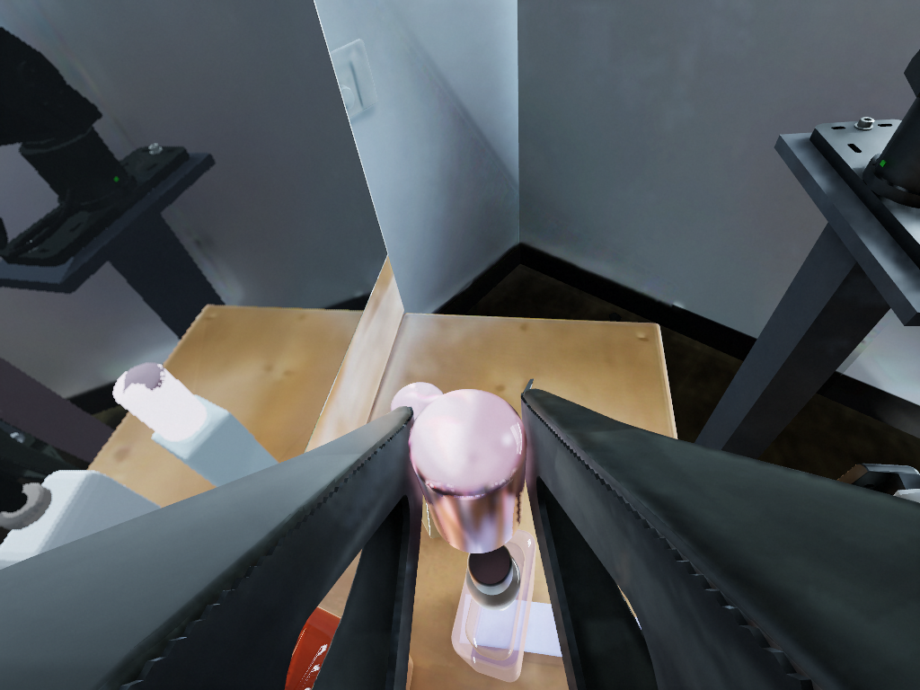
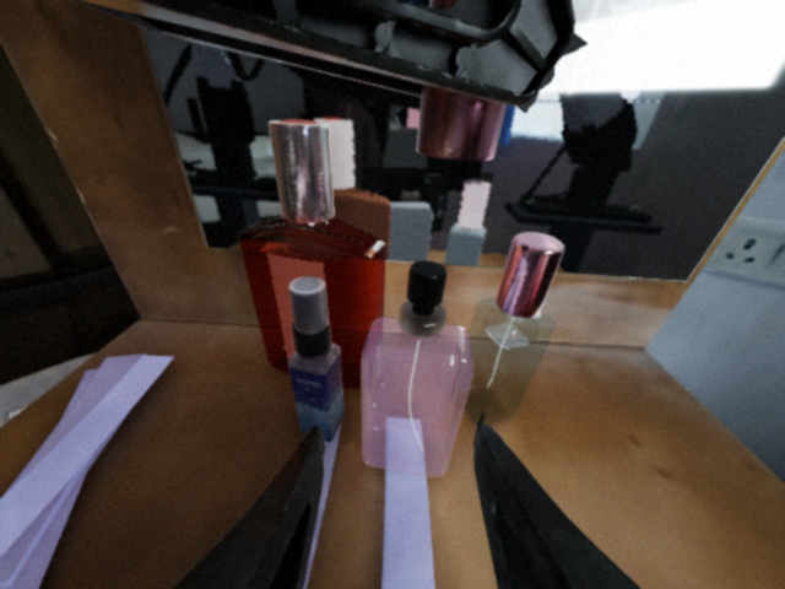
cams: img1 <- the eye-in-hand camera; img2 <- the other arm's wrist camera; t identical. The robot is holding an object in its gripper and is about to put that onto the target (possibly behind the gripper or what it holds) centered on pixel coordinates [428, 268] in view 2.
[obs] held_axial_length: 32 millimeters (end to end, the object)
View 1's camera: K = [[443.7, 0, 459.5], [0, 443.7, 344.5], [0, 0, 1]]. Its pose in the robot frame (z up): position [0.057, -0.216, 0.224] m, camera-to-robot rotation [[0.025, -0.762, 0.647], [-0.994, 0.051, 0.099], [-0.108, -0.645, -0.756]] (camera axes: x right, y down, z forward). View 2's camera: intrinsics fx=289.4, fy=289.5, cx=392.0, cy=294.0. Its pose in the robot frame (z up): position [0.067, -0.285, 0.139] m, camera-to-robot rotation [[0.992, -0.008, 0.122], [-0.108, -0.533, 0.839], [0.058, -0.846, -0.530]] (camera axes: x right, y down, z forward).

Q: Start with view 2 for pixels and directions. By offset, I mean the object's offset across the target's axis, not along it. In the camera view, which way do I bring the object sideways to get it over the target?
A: To the left
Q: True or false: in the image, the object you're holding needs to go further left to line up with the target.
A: True
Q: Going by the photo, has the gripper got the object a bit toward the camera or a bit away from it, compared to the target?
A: A bit away from the camera, 1.6 mm.
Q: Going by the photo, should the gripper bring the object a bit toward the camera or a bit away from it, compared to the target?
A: A bit toward the camera, 1.6 mm.
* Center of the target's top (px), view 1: [489, 561]
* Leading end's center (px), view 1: [477, 505]
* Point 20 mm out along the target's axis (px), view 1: [484, 536]
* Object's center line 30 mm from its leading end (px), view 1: [466, 435]
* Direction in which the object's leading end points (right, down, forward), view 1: [0.08, 0.64, 0.76]
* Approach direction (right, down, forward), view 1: [0.11, 0.65, 0.76]
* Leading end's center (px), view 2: [454, 154]
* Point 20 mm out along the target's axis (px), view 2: [437, 199]
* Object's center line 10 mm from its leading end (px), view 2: [462, 105]
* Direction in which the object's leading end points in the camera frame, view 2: [-0.06, 0.83, 0.55]
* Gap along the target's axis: 30.9 mm
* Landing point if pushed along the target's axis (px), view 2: [437, 266]
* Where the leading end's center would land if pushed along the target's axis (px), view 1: [486, 549]
